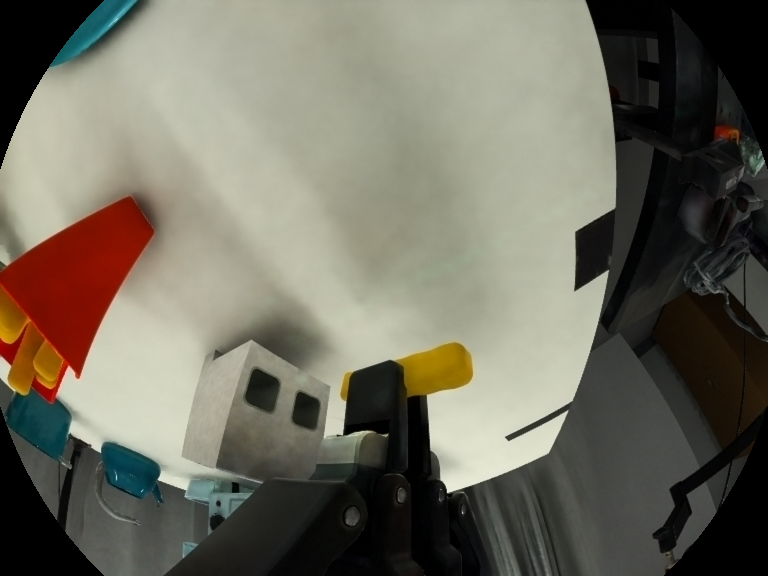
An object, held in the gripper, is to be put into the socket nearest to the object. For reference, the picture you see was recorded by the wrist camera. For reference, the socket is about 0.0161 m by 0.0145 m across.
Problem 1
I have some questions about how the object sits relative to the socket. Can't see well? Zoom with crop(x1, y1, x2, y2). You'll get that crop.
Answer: crop(250, 310, 450, 510)
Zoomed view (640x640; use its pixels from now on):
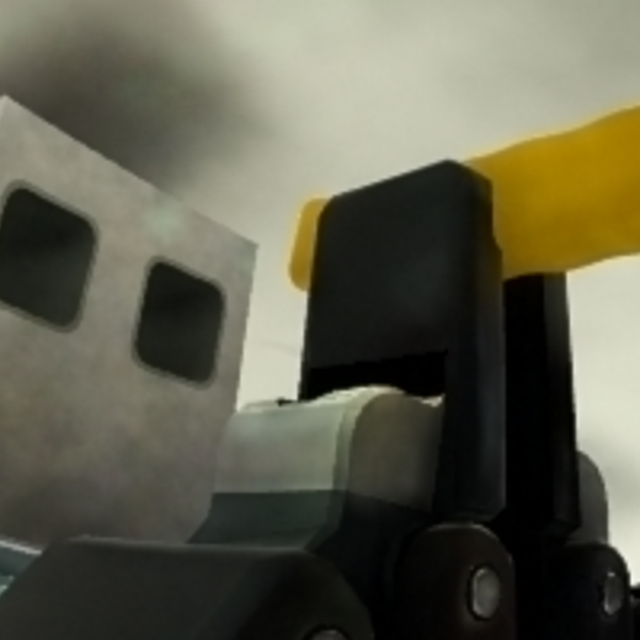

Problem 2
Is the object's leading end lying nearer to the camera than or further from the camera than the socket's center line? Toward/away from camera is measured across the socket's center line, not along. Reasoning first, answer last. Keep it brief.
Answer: Leading end at [312, 256], socket at [181, 323]
Gap along the axis ≈ 24.9 mm
Pushed straight in, it lands at [188, 284]
Its miss has a component of 15.2 px further from the camera
Scale that way ≈ 5.12 px/mm
Offset = 15.2 / 5.12 = 3.0 mm
Final answer: further

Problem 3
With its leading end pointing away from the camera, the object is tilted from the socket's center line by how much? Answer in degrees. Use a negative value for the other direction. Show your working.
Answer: If it were straight, the object would be seen about 50° from end-on
It's seen about 47° from end-on
Its tail end leans 50 - 47 = 3° nearer to the camera, so its leading end points further from the camera
Final answer: 3

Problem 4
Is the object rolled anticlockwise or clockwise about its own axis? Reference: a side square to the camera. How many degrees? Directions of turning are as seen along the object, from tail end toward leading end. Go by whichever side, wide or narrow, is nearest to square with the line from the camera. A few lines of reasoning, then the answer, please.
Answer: Across its leading end, its midline runs from [305, 297] to [319, 217]
Square to the camera, that would run from [322, 299] to [303, 213]
So it's rolled about 30° clockwise
Final answer: 30° clockwise

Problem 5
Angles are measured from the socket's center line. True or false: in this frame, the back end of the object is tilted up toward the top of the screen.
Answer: False

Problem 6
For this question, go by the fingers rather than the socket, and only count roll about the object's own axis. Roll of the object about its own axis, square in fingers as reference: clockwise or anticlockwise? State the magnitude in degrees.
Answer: 2° clockwise

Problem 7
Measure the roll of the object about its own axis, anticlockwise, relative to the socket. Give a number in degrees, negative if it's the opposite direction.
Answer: -2

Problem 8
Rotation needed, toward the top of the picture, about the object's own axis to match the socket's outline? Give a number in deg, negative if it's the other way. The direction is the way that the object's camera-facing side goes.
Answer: -2

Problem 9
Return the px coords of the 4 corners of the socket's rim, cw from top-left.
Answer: [152, 254], [225, 290], [210, 389], [132, 358]

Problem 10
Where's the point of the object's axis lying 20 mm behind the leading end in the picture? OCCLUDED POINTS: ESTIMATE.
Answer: [438, 231]

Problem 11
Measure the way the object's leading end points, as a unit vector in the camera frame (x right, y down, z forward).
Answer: [-0.80, 0.36, 0.48]

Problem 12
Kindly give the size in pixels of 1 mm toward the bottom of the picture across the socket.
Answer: 6.9
